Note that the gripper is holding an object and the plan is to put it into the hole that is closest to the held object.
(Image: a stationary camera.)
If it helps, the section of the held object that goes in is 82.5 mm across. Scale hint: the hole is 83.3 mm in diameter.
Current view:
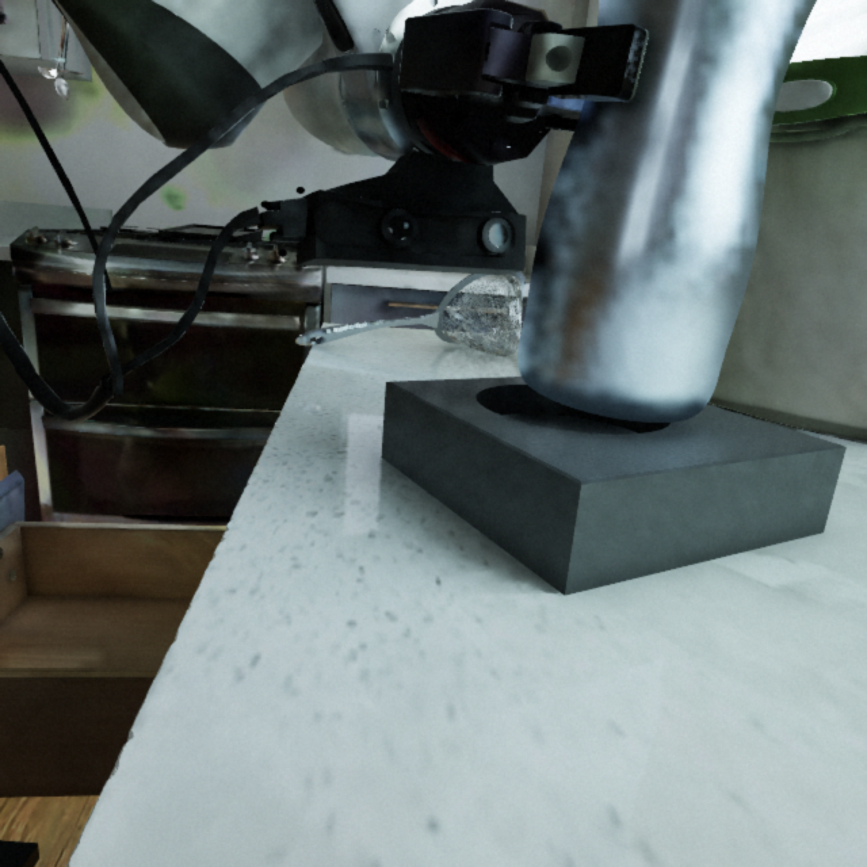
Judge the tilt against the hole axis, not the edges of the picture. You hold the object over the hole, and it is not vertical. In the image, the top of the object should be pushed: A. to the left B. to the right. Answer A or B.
A
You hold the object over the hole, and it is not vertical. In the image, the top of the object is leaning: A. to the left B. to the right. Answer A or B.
B
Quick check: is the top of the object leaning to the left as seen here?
No.
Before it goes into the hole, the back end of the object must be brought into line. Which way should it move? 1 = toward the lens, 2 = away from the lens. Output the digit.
2
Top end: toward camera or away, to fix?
away
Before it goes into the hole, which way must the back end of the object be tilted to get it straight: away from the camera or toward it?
The back end must be tilted 4° away from the camera.
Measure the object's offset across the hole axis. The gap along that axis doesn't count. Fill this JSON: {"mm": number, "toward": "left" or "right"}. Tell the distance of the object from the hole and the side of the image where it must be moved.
{"mm": 14, "toward": "left"}
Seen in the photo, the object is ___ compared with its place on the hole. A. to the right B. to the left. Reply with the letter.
A
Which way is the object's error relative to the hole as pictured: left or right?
Right
